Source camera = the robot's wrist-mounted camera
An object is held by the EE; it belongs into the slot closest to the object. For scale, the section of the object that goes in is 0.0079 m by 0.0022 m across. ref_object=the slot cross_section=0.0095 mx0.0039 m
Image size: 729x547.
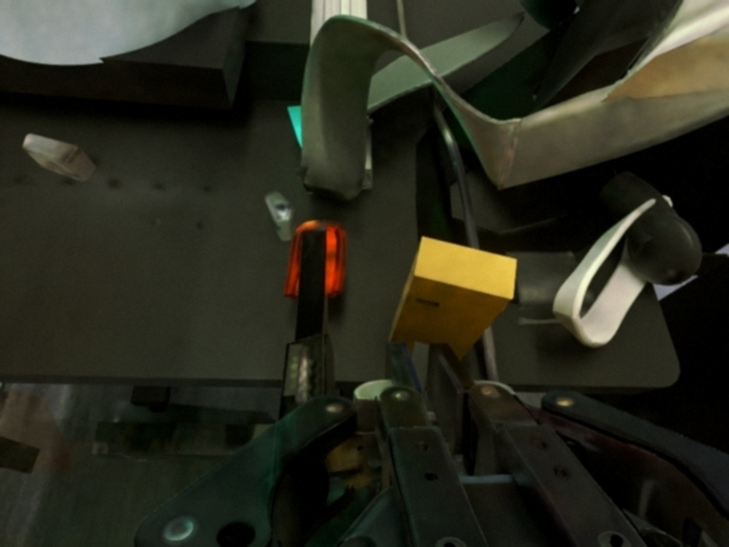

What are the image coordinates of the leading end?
x=423, y=343
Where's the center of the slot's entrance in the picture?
x=427, y=302
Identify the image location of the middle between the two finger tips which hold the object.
x=416, y=368
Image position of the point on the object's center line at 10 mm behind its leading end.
x=418, y=369
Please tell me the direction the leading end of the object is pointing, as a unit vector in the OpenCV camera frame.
[0.22, -0.95, 0.21]
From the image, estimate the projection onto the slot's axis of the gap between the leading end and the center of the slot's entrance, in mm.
15.6 mm
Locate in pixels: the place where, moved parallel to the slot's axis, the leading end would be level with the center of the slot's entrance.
x=430, y=307
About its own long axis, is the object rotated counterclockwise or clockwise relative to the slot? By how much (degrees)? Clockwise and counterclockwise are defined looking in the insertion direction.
Clockwise, 2 degrees
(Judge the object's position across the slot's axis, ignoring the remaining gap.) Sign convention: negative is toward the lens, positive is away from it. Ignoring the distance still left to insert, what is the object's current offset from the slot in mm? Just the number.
3.6
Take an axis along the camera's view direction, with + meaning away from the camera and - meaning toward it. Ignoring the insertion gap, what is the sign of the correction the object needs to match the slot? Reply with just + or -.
-
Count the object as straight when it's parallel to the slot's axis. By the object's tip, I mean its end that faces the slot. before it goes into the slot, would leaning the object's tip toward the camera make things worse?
yes
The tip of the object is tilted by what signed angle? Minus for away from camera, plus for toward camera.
+16°
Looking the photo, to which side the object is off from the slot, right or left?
Right
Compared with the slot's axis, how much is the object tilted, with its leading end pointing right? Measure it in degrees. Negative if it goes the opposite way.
+1
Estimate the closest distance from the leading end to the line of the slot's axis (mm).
3.9 mm
